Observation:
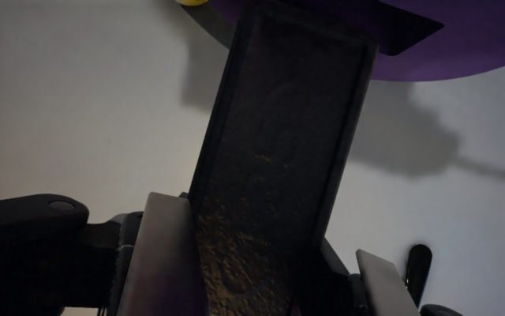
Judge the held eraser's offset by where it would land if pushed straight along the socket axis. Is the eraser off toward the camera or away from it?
away

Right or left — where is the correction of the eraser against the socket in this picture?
Right

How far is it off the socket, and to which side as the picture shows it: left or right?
13.4 mm to the left

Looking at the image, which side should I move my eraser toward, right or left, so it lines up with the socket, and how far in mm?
Right, 13.4 mm
